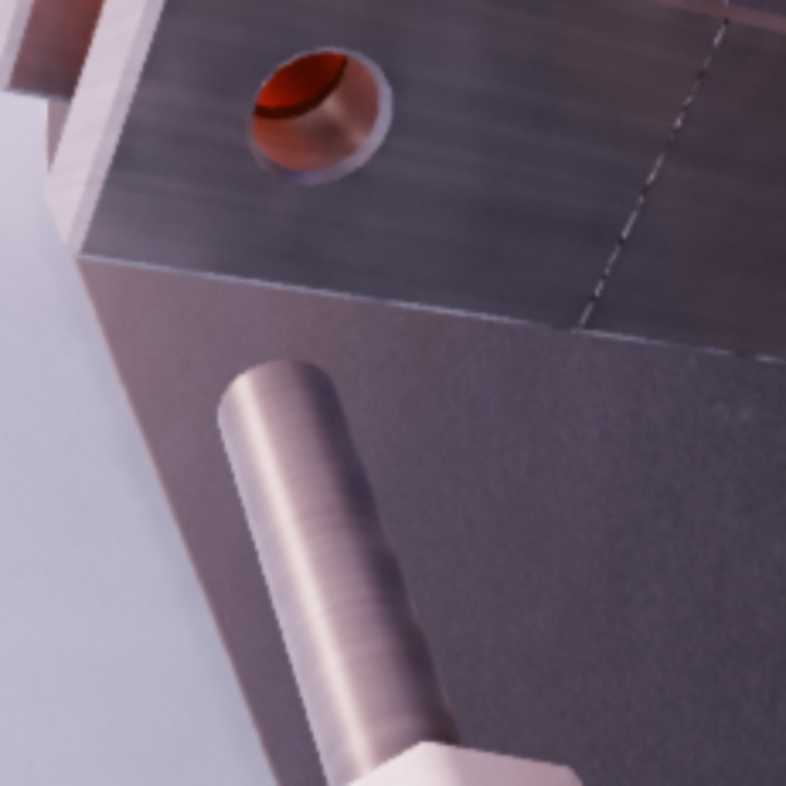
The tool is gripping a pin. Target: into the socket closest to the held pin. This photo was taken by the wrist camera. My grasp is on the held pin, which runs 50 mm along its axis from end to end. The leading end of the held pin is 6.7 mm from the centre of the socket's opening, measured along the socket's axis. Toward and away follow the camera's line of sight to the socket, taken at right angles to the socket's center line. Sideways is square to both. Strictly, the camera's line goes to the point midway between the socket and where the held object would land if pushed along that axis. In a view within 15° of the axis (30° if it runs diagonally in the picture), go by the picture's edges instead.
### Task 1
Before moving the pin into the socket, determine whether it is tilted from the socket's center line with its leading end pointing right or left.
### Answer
Right

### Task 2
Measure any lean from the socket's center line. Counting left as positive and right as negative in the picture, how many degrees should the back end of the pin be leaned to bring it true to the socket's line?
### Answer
-6°

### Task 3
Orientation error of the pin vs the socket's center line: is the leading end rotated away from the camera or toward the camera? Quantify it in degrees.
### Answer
Toward, 2°

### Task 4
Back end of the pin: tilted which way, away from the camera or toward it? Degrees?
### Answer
Away from the camera, 2°

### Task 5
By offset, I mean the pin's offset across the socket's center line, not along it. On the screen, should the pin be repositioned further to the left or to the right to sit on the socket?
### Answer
It should be repositioned further to the right.

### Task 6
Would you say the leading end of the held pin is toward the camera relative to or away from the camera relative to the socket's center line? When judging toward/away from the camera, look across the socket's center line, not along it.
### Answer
Away
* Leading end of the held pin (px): (273, 395)
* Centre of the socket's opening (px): (318, 115)
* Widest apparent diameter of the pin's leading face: 122 px
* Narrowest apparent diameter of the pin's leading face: 89 px
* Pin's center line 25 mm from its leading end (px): (403, 783)
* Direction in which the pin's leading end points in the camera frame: [-0.26, -0.71, 0.66]
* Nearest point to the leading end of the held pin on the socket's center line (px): (362, 188)
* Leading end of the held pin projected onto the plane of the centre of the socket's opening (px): (235, 318)
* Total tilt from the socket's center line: 6°
